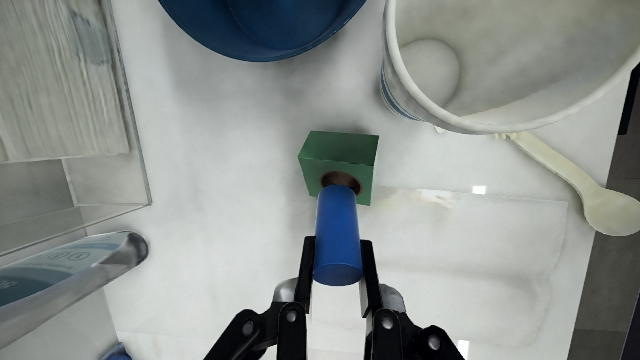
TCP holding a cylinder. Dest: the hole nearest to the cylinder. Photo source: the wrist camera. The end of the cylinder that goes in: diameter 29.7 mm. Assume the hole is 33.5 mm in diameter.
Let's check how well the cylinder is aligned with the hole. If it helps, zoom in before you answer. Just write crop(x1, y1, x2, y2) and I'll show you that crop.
crop(230, 140, 390, 300)
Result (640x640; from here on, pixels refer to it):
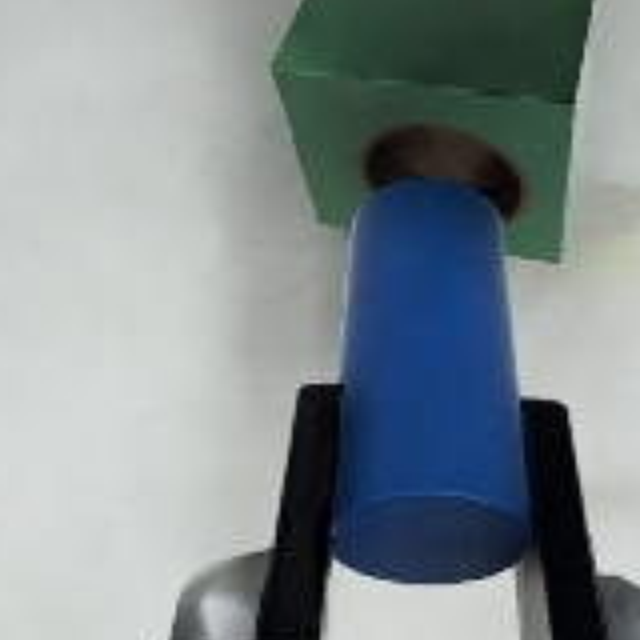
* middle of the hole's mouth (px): [441, 183]
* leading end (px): [426, 231]
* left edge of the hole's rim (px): [365, 160]
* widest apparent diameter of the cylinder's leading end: 152 px
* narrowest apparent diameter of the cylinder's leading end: 104 px
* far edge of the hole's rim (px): [429, 225]
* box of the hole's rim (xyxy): [365, 129, 522, 230]
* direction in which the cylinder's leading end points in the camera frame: [0.05, -0.66, 0.75]
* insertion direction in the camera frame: [0.28, -0.76, 0.59]
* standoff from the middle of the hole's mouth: 15.0 mm
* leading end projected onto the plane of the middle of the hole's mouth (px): [443, 172]
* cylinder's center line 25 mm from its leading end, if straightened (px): [393, 345]
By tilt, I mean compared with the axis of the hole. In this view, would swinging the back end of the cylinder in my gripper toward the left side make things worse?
No
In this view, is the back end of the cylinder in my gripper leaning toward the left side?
No
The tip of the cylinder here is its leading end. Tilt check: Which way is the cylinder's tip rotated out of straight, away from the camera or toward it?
The tip is rotated 12.2° away from the camera.
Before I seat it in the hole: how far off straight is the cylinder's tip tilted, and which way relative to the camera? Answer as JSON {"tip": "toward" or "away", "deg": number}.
{"tip": "away", "deg": 12.2}
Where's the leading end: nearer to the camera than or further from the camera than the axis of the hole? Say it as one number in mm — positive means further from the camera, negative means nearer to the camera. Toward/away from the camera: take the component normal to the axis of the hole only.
-3.6
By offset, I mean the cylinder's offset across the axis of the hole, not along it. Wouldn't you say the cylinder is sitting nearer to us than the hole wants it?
Yes
